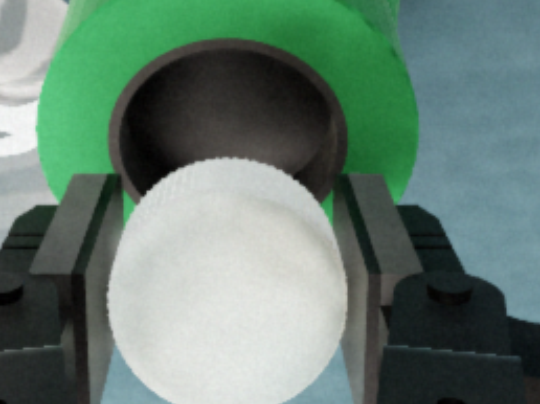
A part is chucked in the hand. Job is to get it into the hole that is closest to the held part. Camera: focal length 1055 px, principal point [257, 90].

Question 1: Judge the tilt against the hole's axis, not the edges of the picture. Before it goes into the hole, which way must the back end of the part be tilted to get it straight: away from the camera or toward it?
The back end must be tilted 21° away from the camera.
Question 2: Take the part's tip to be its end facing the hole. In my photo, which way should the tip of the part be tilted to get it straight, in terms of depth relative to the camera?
Toward the camera
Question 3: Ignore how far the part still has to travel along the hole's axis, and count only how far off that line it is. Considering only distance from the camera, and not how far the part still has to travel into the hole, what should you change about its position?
Move it closer to the camera
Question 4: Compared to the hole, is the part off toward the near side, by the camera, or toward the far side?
Toward the far side, 9.4 mm.
